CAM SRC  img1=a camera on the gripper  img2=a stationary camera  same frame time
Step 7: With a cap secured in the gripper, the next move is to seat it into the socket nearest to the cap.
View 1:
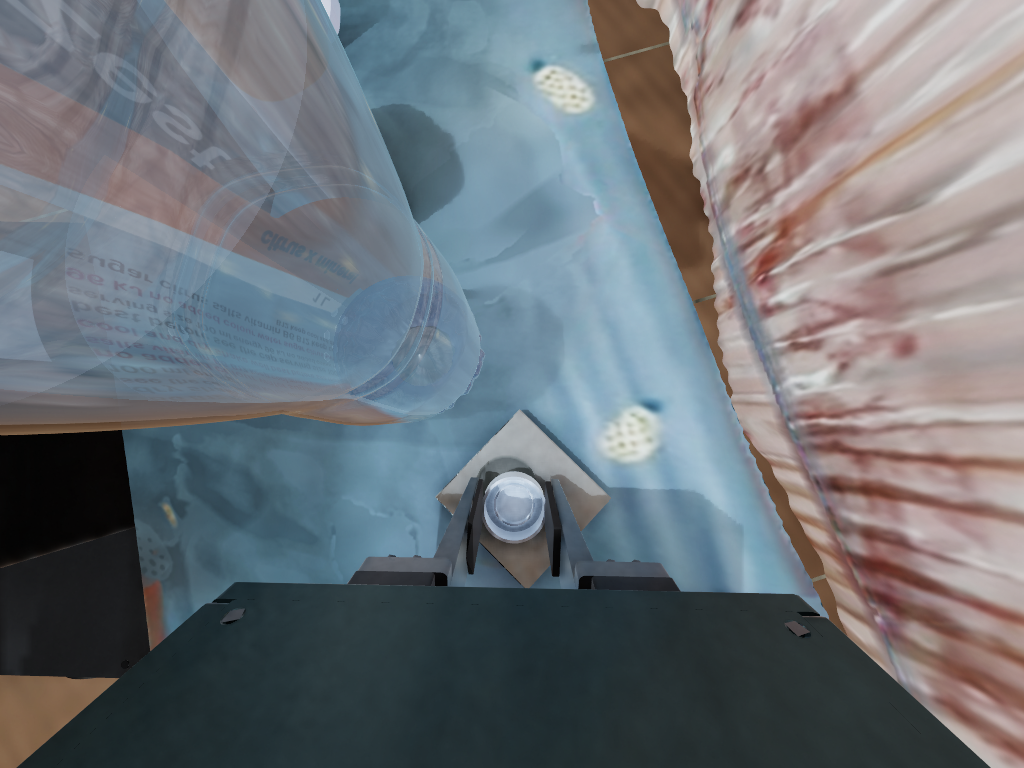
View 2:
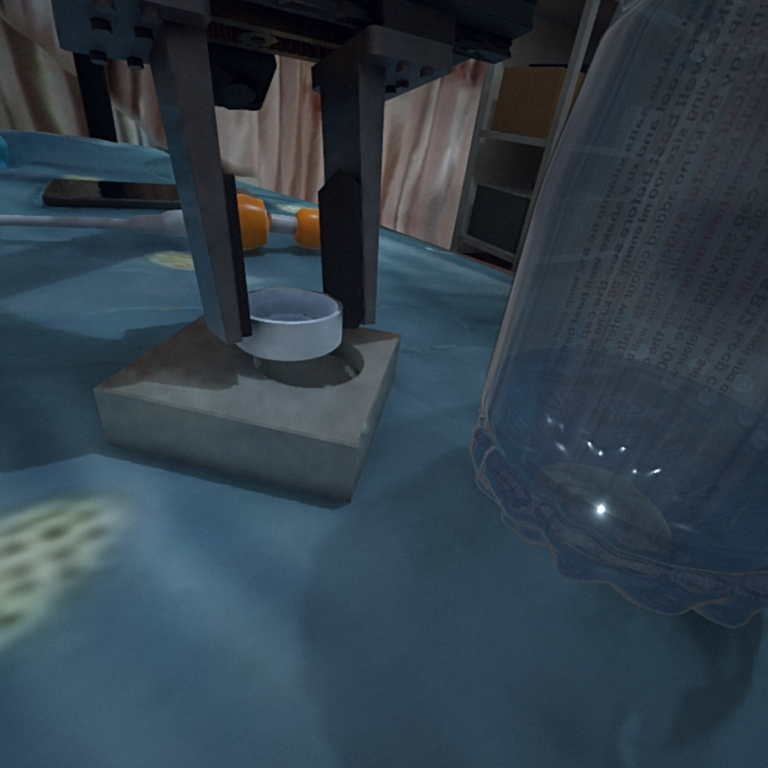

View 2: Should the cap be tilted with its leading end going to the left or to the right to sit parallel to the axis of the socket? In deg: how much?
Left, 1 degree

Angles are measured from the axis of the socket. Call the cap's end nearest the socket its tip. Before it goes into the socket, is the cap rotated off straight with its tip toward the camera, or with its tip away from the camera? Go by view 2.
It's rotated with its tip toward the camera.

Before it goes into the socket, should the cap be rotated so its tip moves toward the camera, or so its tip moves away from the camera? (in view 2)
It should be rotated so its tip moves away from the camera.

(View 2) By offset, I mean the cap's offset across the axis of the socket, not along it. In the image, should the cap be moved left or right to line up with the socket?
Right

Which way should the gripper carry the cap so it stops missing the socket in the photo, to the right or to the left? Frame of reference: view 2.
It should carry it to the right.

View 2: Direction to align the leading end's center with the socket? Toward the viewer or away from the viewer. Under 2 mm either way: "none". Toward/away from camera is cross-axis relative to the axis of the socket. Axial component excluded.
Toward
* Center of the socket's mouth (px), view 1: (505,487)
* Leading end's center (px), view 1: (514,501)
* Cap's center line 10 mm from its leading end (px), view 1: (514,508)
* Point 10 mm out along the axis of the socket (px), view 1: (505,492)
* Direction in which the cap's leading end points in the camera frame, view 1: [0.01, 0.03, 1.00]
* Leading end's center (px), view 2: (288,339)
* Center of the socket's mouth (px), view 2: (310,358)
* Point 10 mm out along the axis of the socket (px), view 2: (311,330)
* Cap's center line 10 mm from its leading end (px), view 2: (288,310)
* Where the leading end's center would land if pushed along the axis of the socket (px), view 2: (288,351)
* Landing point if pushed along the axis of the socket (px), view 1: (514,499)
